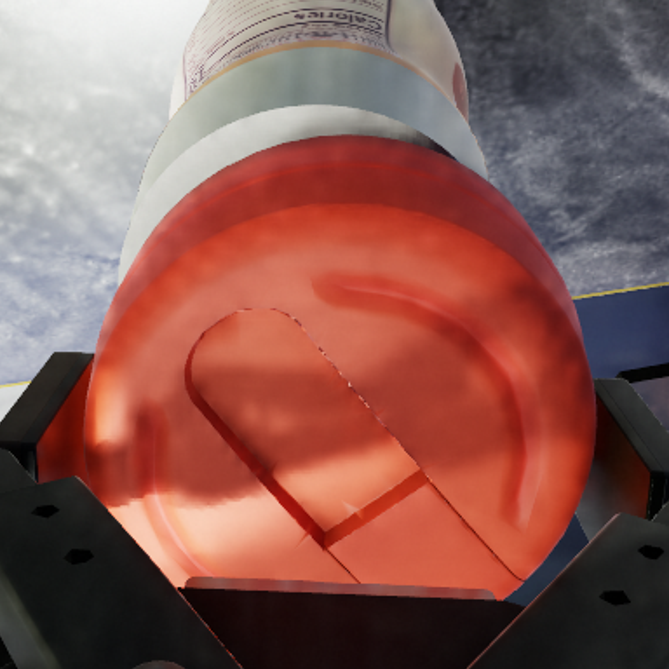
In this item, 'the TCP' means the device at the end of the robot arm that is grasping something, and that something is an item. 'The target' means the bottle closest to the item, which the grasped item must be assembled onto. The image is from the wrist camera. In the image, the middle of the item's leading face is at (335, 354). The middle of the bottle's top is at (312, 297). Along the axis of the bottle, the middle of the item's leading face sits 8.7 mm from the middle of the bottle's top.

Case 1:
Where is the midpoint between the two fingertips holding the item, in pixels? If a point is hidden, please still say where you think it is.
(336, 400)
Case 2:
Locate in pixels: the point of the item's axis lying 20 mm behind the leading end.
(335, 417)
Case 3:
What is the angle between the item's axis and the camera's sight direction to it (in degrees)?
27.5
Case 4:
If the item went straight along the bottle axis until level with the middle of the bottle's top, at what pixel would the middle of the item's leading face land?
(335, 327)
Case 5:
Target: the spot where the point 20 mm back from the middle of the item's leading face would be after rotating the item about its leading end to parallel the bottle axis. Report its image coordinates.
(333, 425)
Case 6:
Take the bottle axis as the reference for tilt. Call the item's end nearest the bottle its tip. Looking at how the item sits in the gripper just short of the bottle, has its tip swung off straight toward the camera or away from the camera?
Its tip has swung 4.0° away from the camera.
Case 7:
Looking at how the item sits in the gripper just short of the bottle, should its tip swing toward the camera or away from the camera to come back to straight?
Its tip should swing 4.0° toward the camera.
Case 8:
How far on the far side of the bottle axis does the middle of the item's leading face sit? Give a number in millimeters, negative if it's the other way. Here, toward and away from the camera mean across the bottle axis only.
6
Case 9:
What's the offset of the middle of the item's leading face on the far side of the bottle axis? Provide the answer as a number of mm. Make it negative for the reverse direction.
6
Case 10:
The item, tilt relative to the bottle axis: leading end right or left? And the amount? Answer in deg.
0.8° left
